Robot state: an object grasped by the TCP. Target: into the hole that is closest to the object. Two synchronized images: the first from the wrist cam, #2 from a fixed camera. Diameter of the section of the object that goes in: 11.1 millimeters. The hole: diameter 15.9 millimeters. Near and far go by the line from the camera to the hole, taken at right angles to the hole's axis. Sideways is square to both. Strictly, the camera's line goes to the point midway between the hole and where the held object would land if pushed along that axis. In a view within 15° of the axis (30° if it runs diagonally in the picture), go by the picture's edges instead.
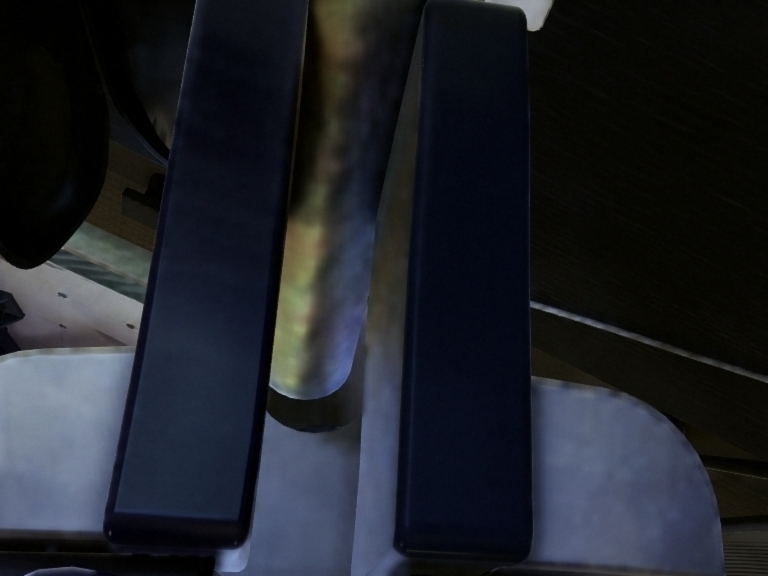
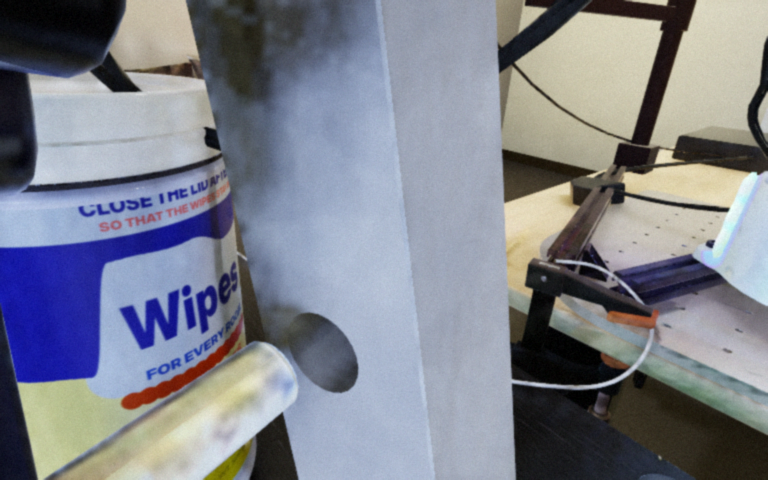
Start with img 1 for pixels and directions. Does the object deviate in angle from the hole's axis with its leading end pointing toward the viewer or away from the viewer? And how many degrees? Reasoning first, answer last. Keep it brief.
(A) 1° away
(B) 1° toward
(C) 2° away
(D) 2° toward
Leading end at [304, 363]
30 mm back along its center line: [330, 190]
If it were straight, that would be at [290, 201]
The difference has a component of 10.6 px away from the viewer
At about 8.59 px/mm, that's 10.6 / 8.59 = 1.2 mm
Its rear end leans asin(1.2 / 30) = 2° that way, so its leading end points toward the viewer
Final answer: D
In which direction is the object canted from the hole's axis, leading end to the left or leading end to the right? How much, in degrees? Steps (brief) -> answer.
Leading end at [304, 363]
30 mm back along its center line: [330, 190]
If it were straight, that would be at [290, 201]
The difference has a component of 41.1 px to the right
At about 11.18 px/mm, that's 41.1 / 11.18 = 3.7 mm
Its rear end leans asin(3.7 / 30) = 7° that way, so its leading end points to the left
Final answer: Left, 7°
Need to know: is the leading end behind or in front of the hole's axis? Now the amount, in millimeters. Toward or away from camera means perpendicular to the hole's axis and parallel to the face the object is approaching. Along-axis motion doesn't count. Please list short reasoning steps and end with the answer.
Img 1: leading end at [304, 363], hole at [316, 376]
Img 2: leading end at [277, 368], hole at [321, 353]
Let g be the gap along the axis, d the offset away from img 1's camera, and s the offset to the right in img 1
s ≈ -1.4 mm
In img 1 it looks 1.7 mm out along the axis: 0.46 g + 0.89 d + 0.01 s = 1.7
In img 2 it looks 6.6 mm out along the axis: 0.8 g + 0.27 d + 0.54 s = 6.6
Solving: g = 10.4 mm, d = -3.4 mm
Final answer: In front, 3.4 mm
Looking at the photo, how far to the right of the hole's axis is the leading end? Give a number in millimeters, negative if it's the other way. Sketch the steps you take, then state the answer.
Leading end at [304, 363], hole at [316, 376]
Gap along the axis ≈ 10.4 mm
Pushed straight in, it lands at [307, 401]
Its miss has a component of 10.5 px to the left
Scale that way ≈ 7.69 px/mm
Offset = 10.5 / 7.69 = 1.4 mm
Final answer: -1.4
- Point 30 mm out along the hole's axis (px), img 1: [307, 239]
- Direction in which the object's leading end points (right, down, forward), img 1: [-0.16, 0.59, 0.79]
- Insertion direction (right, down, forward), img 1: [-0.04, 0.56, 0.83]
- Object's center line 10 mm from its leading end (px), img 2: [220, 410]
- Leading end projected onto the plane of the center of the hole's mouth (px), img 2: [320, 335]
